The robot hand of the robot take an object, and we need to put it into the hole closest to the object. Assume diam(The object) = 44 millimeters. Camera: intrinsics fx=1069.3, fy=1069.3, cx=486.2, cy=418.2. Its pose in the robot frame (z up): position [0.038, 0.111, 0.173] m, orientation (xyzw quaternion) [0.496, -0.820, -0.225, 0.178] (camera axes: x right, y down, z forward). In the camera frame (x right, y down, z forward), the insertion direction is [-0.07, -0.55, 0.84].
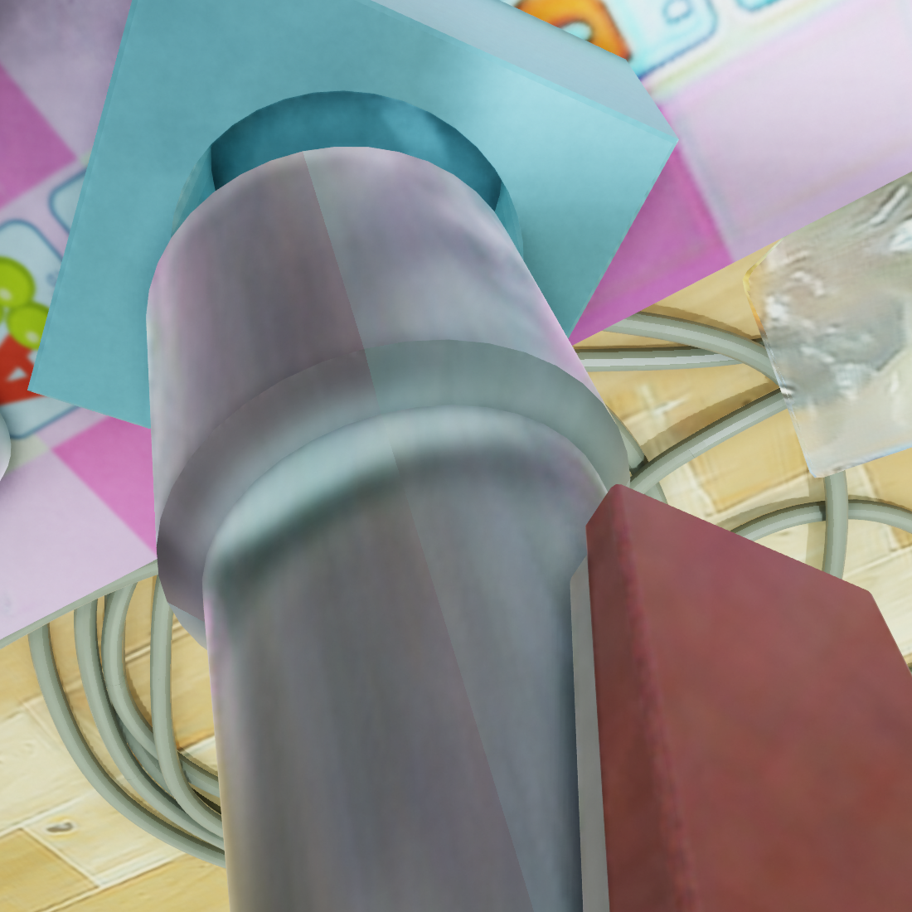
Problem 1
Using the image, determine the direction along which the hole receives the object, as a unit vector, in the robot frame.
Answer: [0.00, 0.00, -1.00]
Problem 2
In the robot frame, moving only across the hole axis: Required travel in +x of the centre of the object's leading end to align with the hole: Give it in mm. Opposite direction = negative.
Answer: -2.1
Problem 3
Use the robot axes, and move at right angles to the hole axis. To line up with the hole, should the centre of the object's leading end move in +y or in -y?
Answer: +y
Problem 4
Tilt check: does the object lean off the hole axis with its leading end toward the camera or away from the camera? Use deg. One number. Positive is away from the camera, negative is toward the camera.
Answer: -4.4
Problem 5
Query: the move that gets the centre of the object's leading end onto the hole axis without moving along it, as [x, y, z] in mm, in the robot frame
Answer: [-2.1, 1.1, 0.0]
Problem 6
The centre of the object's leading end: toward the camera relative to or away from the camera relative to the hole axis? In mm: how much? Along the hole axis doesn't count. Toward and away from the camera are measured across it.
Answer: Toward, 2.4 mm
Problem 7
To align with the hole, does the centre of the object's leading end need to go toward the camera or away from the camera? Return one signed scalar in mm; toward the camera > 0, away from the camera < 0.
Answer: -2.4
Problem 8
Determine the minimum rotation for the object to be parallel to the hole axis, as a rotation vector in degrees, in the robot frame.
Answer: [-7, 11, 0]
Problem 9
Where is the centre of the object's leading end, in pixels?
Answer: (342, 322)
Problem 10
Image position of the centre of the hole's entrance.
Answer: (349, 266)
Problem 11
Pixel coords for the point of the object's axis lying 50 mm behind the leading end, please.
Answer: (439, 651)
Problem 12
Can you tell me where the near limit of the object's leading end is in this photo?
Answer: (361, 146)
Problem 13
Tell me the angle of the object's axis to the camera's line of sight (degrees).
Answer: 34.4 deg
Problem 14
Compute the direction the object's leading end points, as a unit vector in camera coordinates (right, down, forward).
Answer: [-0.26, -0.61, 0.74]
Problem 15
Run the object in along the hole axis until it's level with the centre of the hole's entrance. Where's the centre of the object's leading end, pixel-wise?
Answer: (349, 249)
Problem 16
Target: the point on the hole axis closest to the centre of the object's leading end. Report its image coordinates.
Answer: (343, 340)
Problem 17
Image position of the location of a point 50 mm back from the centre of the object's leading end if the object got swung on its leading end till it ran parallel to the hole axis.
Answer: (313, 620)
